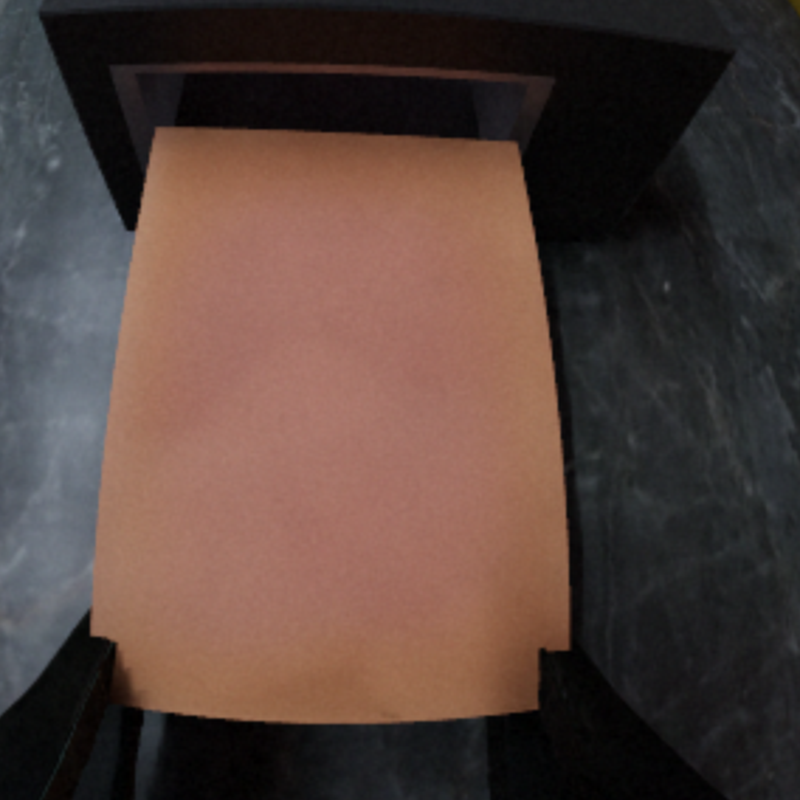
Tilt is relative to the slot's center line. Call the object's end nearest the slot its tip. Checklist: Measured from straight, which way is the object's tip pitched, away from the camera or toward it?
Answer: The tip is pitched 2.3° toward the camera.
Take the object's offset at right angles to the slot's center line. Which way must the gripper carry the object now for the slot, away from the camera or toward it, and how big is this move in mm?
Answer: Toward the camera, 10 mm.
